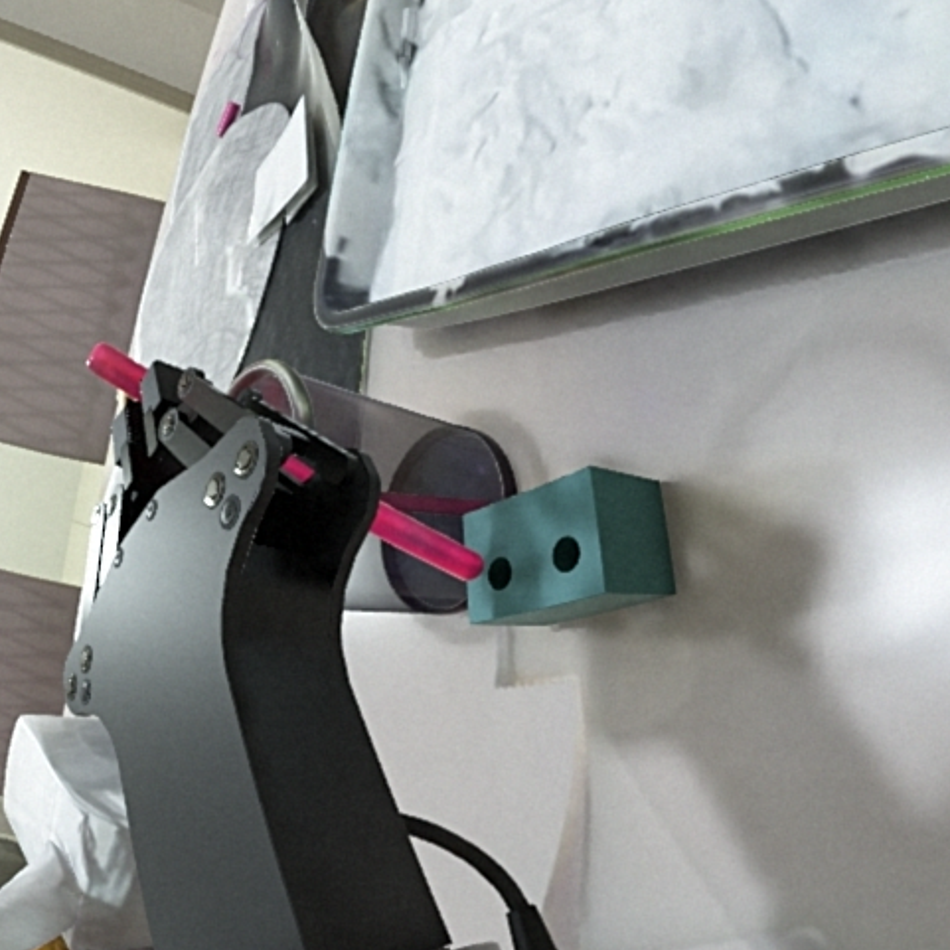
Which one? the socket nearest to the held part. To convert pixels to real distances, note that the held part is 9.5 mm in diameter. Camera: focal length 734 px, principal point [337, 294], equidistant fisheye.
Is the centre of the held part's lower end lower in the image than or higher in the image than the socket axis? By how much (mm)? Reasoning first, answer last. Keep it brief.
Leading end at [476, 569], socket at [499, 573]
Gap along the axis ≈ 7.4 mm
Pushed straight in, it lands at [493, 570]
Its miss has a component of 2.2 px up in the image
Scale that way ≈ 3.1 px/mm
Offset = 2.2 / 3.1 = 0.7 mm
Answer: 0.7 mm higher
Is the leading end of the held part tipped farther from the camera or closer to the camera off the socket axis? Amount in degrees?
8 deg closer
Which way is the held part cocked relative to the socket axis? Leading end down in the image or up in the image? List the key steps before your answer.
Leading end at [476, 569]
50 mm back along its center line: [346, 501]
If it were straight, that would be at [342, 553]
The difference has a component of 53.0 px up in the image
At about 3.52 px/mm, that's 53.0 / 3.52 = 15.1 mm
Its rear end leans asin(15.1 / 50) = 18° that way, so its leading end points down in the image
Answer: Down
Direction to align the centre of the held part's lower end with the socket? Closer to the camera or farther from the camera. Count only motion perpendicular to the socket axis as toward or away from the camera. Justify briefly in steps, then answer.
Leading end at [476, 569], socket at [499, 573]
Gap along the axis ≈ 7.4 mm
Pushed straight in, it lands at [493, 570]
Its miss has a component of 6.5 px farther from the camera
Scale that way ≈ 2.19 px/mm
Offset = 6.5 / 2.19 = 3.0 mm
Answer: Closer
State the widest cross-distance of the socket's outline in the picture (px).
34
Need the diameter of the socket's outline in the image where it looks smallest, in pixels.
24
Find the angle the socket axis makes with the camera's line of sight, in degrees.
45
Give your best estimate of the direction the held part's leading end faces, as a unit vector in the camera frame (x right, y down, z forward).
[0.82, 0.53, 0.23]
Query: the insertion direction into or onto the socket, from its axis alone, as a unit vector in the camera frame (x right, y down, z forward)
[0.84, 0.30, 0.46]
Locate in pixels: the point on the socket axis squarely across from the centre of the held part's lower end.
[482, 572]
